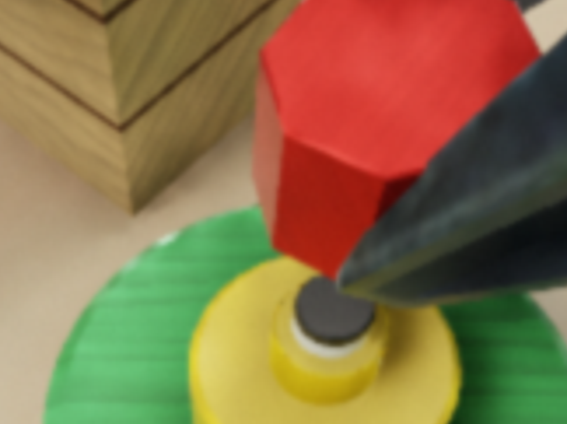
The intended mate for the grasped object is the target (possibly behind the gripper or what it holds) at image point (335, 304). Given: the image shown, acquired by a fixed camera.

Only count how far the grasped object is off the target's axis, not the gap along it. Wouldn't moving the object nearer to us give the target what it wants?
Yes
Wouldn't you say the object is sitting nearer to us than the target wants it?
No
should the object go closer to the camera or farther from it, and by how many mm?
closer to the camera, 5.5 mm
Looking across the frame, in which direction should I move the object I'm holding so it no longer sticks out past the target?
To the left.
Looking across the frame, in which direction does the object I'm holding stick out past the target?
To the right.
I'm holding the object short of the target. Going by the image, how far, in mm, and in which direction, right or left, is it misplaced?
0.7 mm, right
